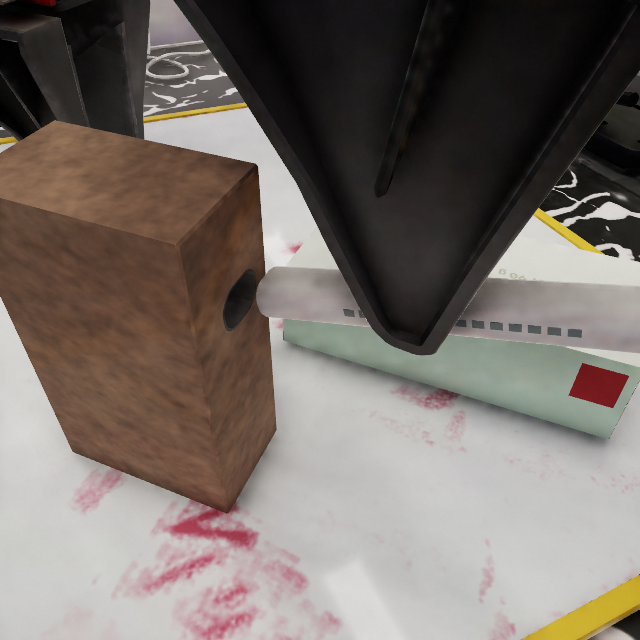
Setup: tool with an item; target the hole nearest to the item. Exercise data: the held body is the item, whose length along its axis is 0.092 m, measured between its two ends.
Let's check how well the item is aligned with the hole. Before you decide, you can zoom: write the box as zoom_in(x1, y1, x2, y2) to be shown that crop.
zoom_in(200, 170, 410, 380)
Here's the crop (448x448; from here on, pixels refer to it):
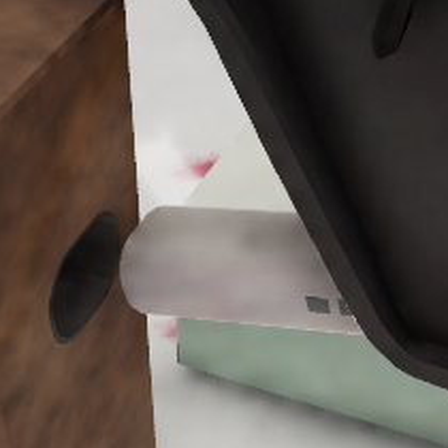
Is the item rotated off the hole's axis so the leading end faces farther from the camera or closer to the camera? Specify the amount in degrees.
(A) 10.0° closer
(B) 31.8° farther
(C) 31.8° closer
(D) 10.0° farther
D
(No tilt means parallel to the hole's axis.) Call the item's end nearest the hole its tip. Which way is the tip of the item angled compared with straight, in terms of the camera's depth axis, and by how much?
Away from the camera, 10.0°
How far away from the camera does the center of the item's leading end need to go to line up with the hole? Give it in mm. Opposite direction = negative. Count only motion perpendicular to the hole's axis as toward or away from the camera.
-8.8
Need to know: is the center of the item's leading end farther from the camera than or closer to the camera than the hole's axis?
farther
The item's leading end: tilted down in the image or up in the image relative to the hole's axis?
down
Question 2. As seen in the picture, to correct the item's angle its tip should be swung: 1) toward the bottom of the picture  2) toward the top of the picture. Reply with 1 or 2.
2
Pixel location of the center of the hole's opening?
(86, 277)
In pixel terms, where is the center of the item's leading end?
(145, 258)
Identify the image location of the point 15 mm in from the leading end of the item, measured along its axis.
(264, 267)
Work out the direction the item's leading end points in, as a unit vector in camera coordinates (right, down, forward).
[-0.90, -0.09, 0.43]
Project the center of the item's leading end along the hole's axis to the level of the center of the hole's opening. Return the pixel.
(125, 252)
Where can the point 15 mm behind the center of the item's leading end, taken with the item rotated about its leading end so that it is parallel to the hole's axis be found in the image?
(268, 292)
